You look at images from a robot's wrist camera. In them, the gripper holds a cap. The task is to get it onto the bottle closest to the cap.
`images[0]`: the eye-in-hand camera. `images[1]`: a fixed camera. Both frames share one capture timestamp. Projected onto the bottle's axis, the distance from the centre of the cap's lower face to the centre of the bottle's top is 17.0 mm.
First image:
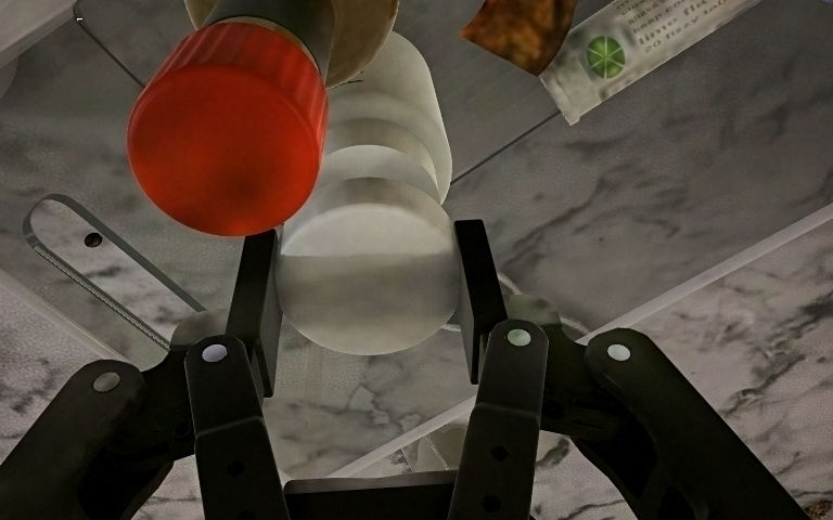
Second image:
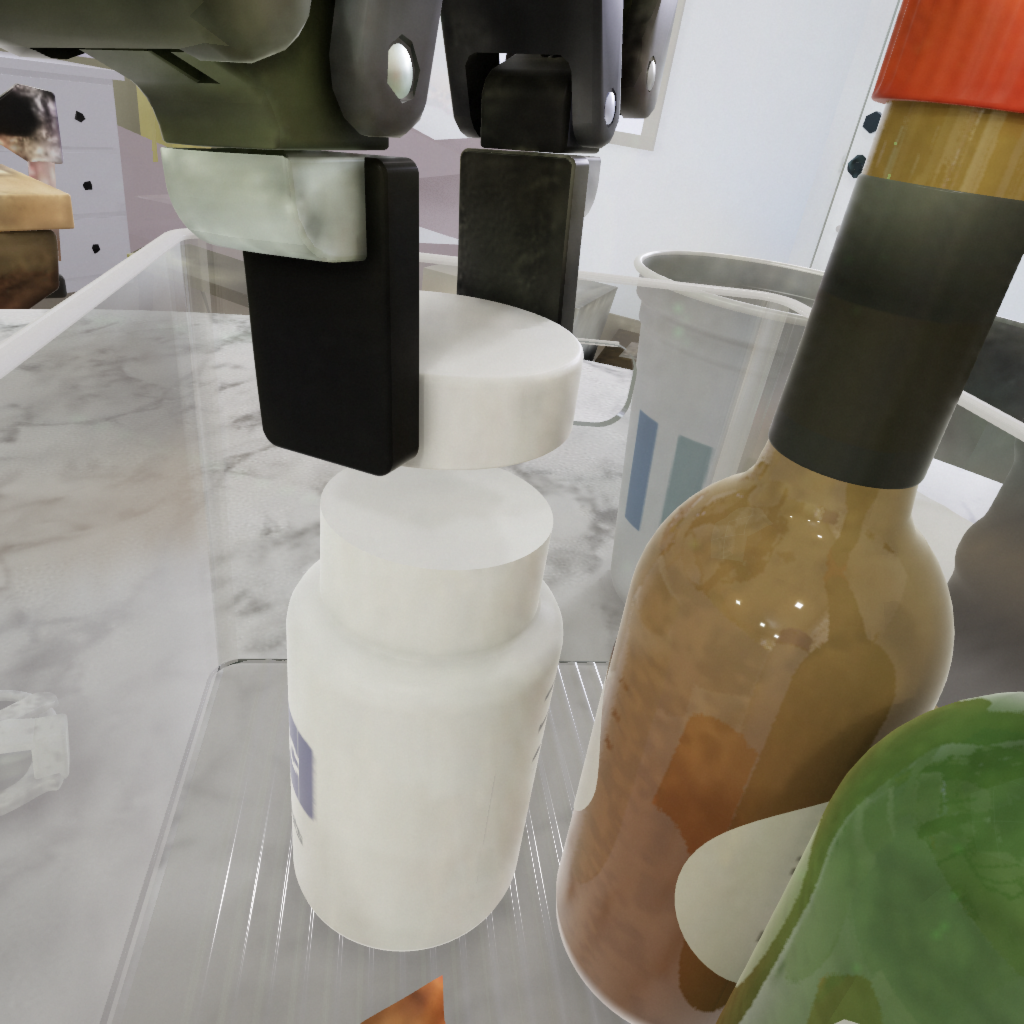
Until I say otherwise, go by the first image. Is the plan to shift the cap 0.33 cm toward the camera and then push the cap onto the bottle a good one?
Yes. It's already straight, so go ahead.
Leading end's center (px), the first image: (369, 255)
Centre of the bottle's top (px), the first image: (368, 211)
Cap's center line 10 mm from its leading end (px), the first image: (369, 278)
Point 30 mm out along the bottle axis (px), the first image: (369, 274)
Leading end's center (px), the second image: (432, 407)
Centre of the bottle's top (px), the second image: (439, 503)
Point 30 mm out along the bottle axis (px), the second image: (456, 335)
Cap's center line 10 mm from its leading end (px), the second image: (437, 348)
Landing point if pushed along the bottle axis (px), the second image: (424, 497)
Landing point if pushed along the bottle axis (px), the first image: (368, 221)

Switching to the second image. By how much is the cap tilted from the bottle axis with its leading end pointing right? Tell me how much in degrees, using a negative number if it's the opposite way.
0

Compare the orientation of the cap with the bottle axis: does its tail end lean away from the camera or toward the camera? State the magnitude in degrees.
0°
